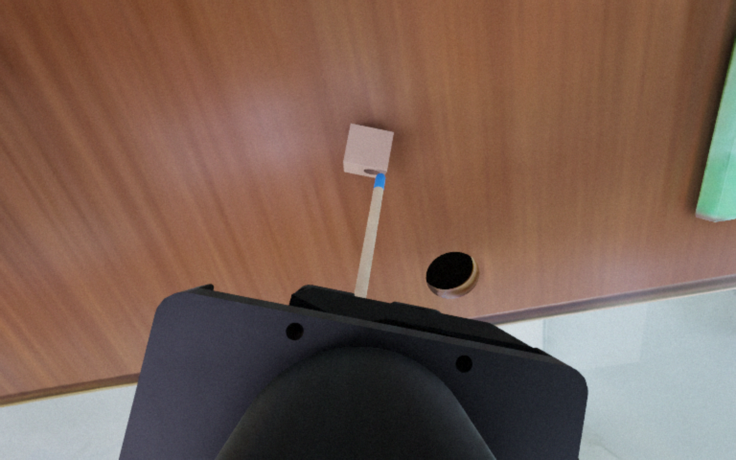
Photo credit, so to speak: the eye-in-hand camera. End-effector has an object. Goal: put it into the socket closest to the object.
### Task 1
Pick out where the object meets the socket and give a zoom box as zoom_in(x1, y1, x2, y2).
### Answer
zoom_in(330, 140, 430, 240)
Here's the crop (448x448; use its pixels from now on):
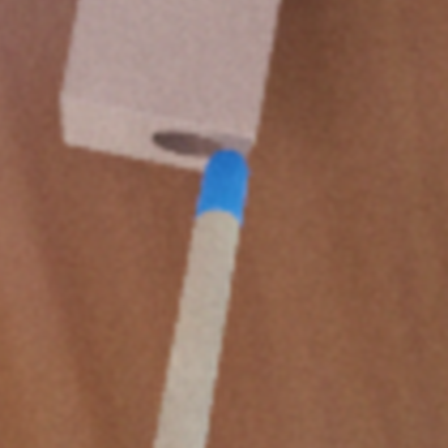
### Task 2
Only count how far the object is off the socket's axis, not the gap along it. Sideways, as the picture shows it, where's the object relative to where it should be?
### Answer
Too far right
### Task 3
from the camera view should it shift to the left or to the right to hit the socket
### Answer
to the left
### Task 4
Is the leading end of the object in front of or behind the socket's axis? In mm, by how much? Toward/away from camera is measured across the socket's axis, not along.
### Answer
Unclear from this view: probably between 5.0 mm in front and 6.0 mm behind. I'd look again from closer, or from another side.
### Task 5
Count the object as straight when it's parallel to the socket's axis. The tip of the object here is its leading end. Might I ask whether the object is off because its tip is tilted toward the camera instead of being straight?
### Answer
No
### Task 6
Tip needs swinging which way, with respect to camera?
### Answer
Toward the camera.
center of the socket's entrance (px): (187, 144)
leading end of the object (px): (228, 160)
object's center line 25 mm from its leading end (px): (209, 272)
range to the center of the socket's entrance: 22.5 cm
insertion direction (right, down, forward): [0.18, -0.98, 0.10]
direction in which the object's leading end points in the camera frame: [0.15, -0.85, 0.50]
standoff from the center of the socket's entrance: 1.5 mm
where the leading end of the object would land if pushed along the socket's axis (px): (229, 152)
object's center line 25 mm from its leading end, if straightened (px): (204, 296)
